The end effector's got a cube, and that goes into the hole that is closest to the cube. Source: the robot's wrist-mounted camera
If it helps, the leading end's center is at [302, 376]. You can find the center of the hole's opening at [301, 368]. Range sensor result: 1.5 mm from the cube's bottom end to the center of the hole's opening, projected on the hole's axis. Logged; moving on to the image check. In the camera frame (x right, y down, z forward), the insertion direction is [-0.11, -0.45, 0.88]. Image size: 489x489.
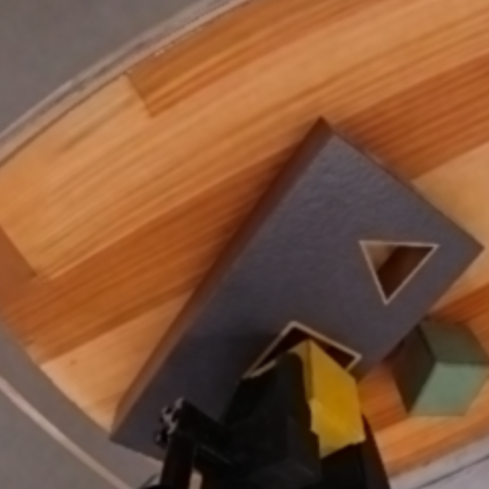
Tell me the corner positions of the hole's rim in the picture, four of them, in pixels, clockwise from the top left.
[292, 325], [356, 357], [309, 404], [247, 377]
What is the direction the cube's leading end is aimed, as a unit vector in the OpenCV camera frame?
[-0.03, -0.46, 0.89]
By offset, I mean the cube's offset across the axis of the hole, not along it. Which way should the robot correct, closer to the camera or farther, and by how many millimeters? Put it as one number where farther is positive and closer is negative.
-3.1 mm
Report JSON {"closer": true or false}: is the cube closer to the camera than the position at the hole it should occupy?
{"closer": false}
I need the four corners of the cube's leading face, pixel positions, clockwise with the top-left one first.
[248, 374], [307, 335], [355, 378], [298, 412]
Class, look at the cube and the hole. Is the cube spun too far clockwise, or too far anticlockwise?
clockwise
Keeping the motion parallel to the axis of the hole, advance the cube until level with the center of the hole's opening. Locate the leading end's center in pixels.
[302, 374]
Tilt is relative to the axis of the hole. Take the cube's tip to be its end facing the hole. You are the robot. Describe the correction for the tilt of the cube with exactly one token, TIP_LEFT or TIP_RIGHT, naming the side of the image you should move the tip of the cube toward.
TIP_LEFT
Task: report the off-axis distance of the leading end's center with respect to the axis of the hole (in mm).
3.1 mm
